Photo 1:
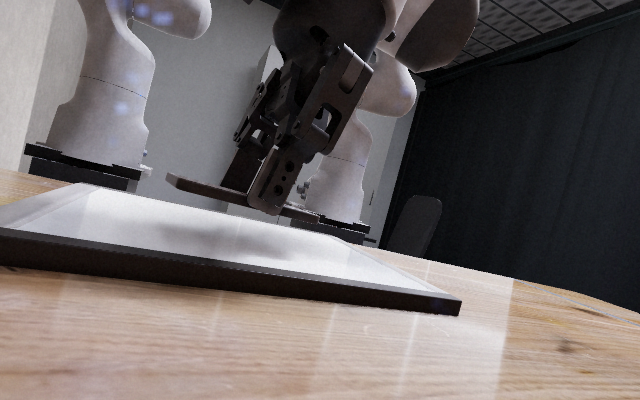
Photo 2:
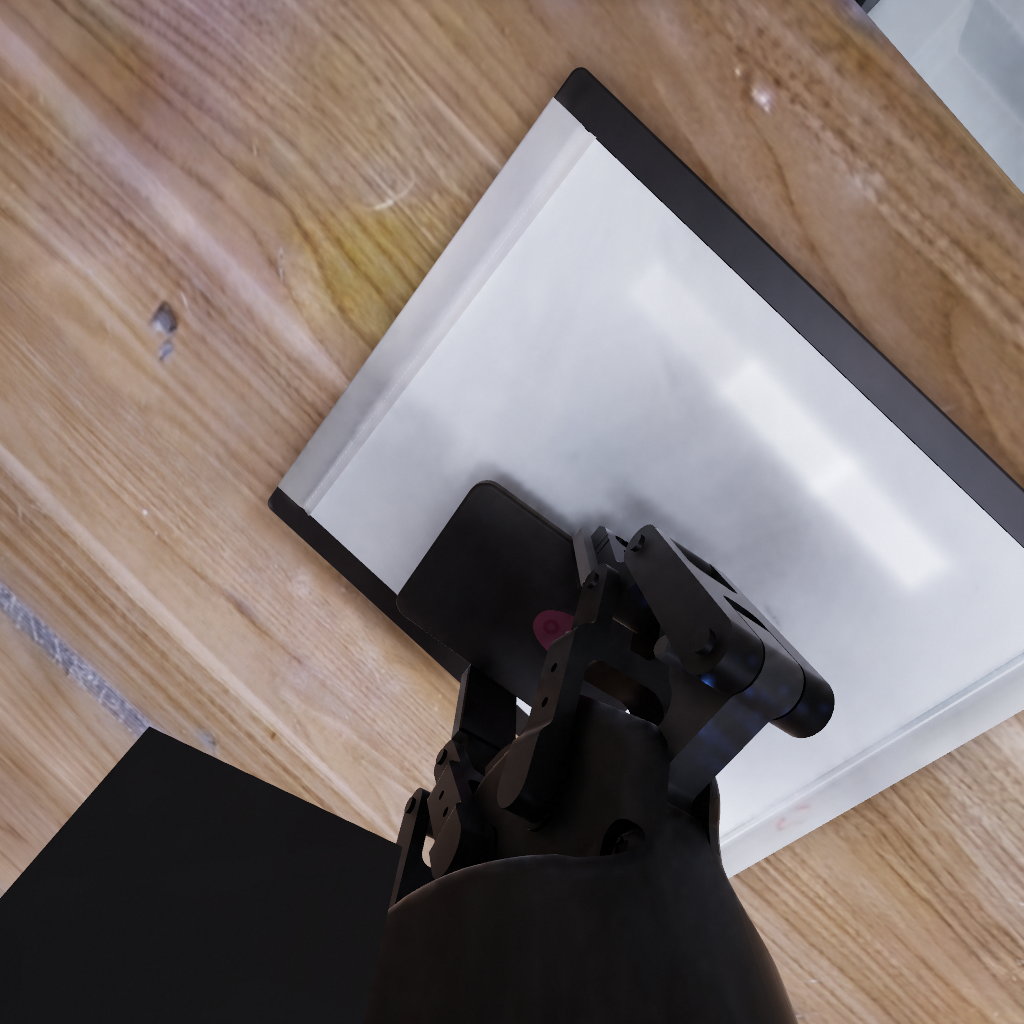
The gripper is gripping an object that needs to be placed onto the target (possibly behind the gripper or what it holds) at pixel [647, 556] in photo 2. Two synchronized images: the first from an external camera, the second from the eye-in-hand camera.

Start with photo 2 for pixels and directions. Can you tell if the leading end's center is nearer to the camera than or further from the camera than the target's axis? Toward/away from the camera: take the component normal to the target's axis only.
Further

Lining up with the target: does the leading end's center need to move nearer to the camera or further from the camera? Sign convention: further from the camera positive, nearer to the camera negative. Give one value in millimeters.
-21.4

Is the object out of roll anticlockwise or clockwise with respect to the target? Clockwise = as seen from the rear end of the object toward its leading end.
Anticlockwise

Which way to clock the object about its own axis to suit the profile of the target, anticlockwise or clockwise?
Clockwise

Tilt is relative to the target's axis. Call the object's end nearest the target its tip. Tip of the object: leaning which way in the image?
Left
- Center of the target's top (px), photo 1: [246, 233]
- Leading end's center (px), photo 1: [241, 202]
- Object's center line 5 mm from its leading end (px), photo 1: [243, 196]
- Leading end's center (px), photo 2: [539, 613]
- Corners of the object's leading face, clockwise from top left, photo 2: [484, 471], [698, 628], [589, 739], [395, 599]
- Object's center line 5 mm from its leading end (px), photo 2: [538, 619]
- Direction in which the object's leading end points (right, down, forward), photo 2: [0.18, -0.28, 0.94]
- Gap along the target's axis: 27.6 mm
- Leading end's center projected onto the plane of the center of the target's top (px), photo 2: [550, 584]
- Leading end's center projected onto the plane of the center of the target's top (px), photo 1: [231, 240]
